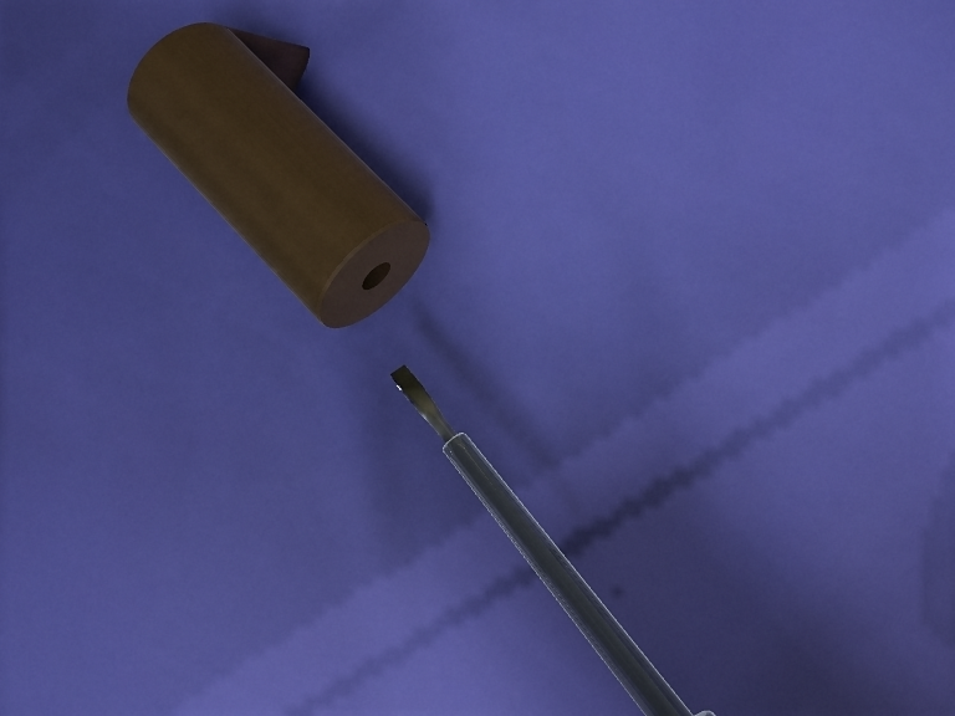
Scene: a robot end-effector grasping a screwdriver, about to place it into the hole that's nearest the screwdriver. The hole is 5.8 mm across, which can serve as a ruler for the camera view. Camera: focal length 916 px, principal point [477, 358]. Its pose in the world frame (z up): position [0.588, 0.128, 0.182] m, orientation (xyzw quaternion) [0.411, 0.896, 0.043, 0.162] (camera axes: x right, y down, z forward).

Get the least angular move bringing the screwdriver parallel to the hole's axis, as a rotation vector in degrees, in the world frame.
[-2, -1, 4]
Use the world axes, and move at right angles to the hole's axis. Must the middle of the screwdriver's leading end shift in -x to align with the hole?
yes
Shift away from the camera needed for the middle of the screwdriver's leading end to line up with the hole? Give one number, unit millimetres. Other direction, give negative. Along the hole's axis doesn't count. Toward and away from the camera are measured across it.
-3
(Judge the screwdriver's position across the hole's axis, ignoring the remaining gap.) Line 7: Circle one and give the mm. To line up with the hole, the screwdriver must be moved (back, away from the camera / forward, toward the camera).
Forward, toward the camera, 3 mm
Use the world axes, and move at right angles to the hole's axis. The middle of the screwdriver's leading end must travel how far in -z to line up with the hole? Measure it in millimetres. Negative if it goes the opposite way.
0
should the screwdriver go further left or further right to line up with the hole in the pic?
further right
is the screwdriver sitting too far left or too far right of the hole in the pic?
too far left
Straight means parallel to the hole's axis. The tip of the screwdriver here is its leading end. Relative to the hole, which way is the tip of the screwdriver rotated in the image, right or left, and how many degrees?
Right, 5 degrees
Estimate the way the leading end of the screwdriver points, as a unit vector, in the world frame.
[-0.08, -0.96, -0.26]
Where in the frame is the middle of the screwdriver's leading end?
[397, 369]
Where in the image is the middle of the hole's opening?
[376, 276]
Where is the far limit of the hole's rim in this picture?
[381, 281]
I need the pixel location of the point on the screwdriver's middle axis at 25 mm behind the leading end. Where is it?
[496, 495]
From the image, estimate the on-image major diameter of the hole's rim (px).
36
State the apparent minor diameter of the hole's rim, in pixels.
15
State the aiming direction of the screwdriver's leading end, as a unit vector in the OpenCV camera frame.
[-0.61, -0.74, 0.27]
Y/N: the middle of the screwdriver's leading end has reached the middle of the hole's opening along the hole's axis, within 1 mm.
no
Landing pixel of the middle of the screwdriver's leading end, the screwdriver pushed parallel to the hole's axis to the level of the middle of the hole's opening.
[345, 314]
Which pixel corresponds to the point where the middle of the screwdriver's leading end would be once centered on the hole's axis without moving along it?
[429, 331]
